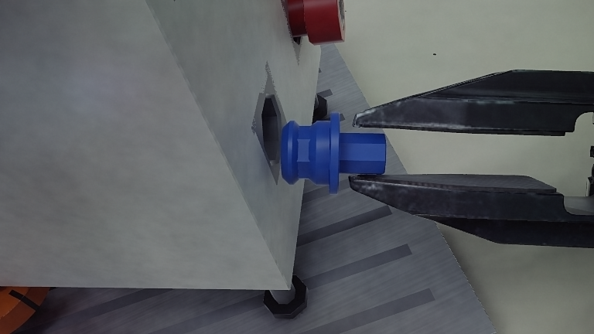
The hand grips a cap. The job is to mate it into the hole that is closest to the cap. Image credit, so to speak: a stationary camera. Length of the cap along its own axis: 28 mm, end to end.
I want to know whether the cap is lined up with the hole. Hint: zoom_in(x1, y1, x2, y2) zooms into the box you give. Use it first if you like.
zoom_in(210, 10, 440, 240)
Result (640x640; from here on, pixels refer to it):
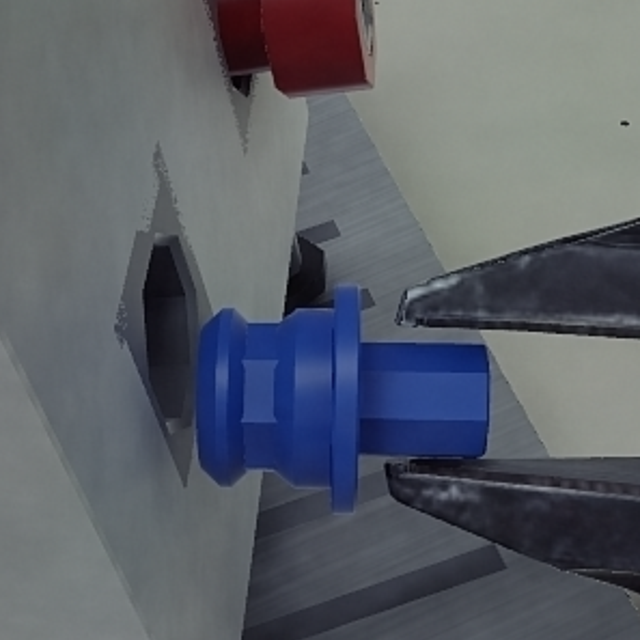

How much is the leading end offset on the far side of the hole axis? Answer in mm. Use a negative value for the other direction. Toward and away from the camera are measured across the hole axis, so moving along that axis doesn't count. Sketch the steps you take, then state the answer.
Leading end at (203, 397), hole at (171, 331)
Gap along the axis ≈ 4.9 mm
Pushed straight in, it lands at (156, 399)
Its miss has a component of 19.1 px nearer to the camera
Scale that way ≈ 2.72 px/mm
Offset = 19.1 / 2.72 = 7.0 mm
=> -7.0

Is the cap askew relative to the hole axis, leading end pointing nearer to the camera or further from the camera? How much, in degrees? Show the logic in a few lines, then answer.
If it were straight, the cap would be seen about 75° from end-on
It's seen about 85° from end-on
Its tail end leans 85 - 75 = 10° further from the camera, so its leading end points nearer to the camera
=> nearer, 10°
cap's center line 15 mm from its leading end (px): (352, 399)
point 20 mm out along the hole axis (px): (358, 319)
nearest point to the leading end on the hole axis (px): (216, 328)
